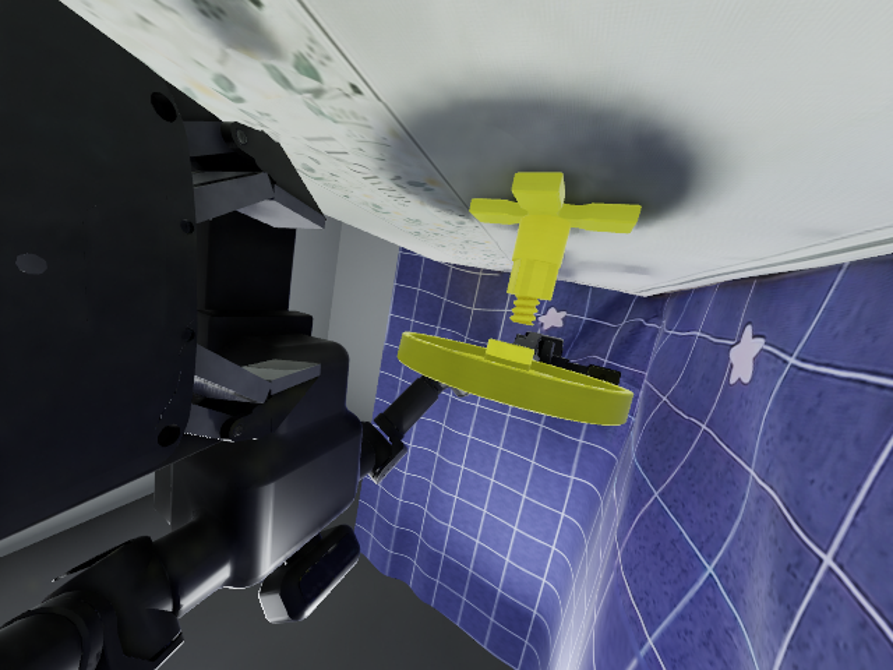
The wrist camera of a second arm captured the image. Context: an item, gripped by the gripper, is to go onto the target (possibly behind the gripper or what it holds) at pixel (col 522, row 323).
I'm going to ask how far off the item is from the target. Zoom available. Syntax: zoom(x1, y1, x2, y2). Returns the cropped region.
zoom(460, 310, 600, 450)
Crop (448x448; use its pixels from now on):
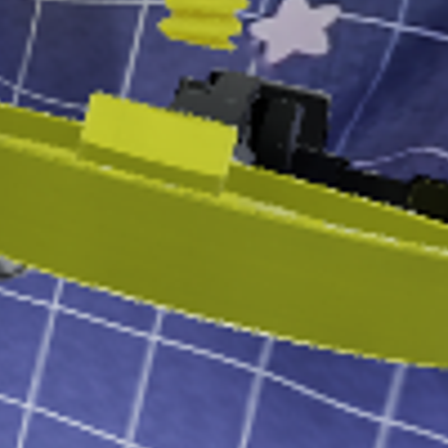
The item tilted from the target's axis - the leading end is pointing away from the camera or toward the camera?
away
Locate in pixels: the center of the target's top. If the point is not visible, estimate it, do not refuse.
[199, 42]
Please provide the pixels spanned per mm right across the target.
3.7
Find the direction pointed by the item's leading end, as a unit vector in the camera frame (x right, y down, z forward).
[0.24, -0.97, -0.03]
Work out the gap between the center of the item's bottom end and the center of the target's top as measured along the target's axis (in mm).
20.3 mm
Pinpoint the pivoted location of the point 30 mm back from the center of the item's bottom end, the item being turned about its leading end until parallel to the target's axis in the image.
[140, 210]
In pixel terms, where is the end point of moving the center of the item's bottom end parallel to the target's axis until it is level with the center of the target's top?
[180, 38]
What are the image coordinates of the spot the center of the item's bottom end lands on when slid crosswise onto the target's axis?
[183, 112]
